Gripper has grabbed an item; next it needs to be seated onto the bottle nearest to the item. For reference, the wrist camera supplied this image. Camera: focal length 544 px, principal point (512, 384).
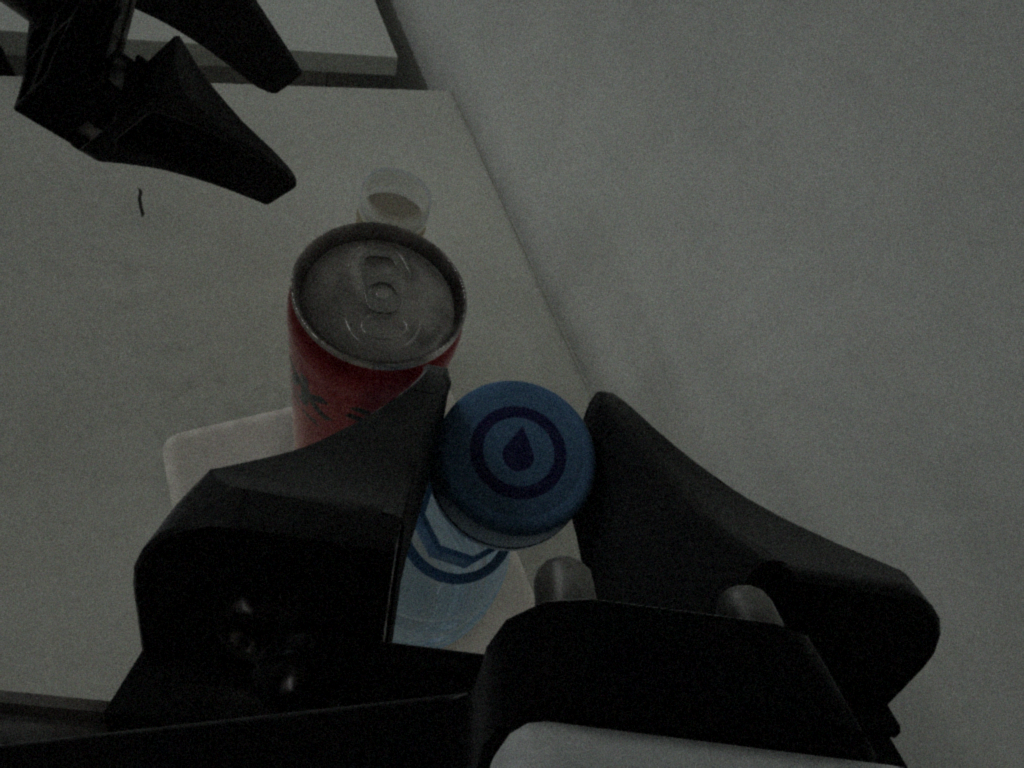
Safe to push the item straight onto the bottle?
Not yet. Swing the item's back end 8 degrees to the right, pivoting on its leading end. Then push it straight on.
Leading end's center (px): (506, 473)
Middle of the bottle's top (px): (468, 510)
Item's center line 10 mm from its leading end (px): (515, 456)
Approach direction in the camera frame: [-0.32, 0.43, 0.85]
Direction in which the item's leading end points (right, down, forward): [-0.18, 0.45, 0.87]
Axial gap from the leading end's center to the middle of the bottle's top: 31.7 mm
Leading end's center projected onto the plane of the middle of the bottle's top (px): (467, 509)
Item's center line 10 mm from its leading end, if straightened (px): (522, 457)
